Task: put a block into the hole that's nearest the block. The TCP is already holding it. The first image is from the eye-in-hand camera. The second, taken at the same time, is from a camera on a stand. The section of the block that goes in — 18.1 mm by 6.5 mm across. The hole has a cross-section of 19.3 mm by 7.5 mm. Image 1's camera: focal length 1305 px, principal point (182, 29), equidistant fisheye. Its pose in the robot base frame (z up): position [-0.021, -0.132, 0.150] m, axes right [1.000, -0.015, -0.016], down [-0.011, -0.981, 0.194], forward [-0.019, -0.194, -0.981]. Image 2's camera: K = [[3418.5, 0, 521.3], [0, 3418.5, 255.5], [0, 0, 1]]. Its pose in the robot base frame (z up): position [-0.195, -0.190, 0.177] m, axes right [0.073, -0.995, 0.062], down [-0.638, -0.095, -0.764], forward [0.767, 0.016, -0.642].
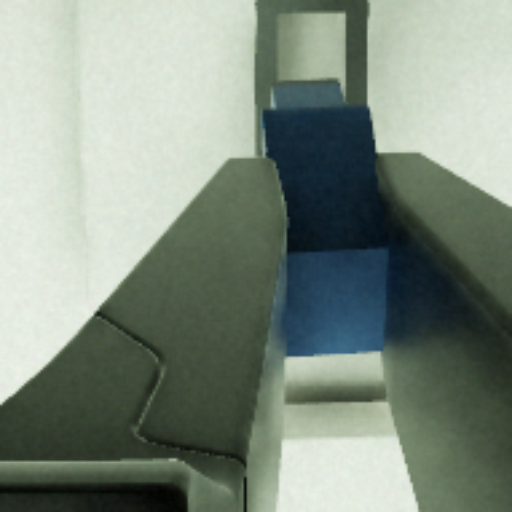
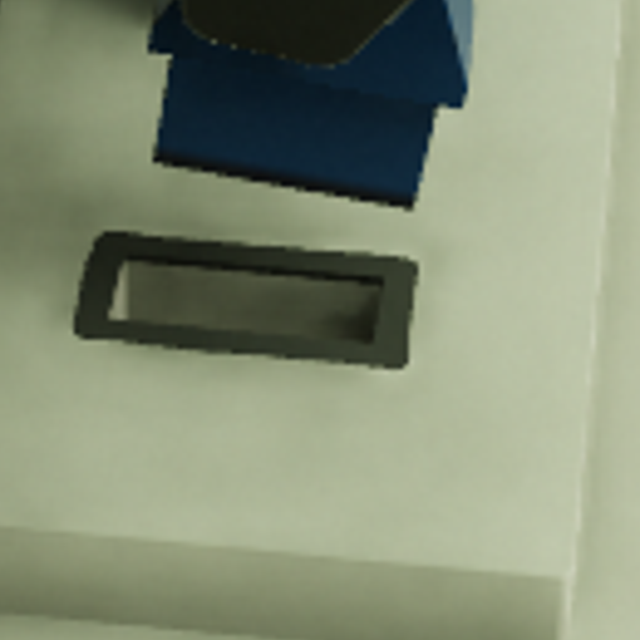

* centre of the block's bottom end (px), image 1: (305, 166)
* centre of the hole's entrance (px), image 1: (311, 100)
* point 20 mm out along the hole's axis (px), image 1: (328, 153)
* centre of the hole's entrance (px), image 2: (246, 298)
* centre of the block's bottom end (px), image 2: (287, 158)
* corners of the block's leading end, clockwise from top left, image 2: (163, 105), (419, 153), (414, 211), (152, 163)
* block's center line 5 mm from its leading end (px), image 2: (299, 101)
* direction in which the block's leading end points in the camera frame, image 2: [-0.20, 0.75, 0.63]
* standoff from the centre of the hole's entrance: 14.6 mm
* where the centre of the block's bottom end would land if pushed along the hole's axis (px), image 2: (284, 317)
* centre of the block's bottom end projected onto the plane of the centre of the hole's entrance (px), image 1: (295, 126)
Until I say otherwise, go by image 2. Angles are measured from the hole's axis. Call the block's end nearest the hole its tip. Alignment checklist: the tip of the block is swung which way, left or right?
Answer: left
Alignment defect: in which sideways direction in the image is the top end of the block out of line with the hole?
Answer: Right
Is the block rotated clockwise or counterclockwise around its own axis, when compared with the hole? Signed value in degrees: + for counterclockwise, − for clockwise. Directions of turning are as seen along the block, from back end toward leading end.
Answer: +2
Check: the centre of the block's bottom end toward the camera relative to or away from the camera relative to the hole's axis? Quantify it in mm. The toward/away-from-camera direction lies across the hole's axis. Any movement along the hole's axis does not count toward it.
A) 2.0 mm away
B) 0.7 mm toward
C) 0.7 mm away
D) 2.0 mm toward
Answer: D
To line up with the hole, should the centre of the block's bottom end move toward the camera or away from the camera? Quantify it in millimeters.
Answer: away, 2.0 mm
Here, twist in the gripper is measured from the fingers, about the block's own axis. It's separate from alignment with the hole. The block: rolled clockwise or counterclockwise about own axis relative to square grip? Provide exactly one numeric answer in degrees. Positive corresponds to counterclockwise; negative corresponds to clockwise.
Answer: +1
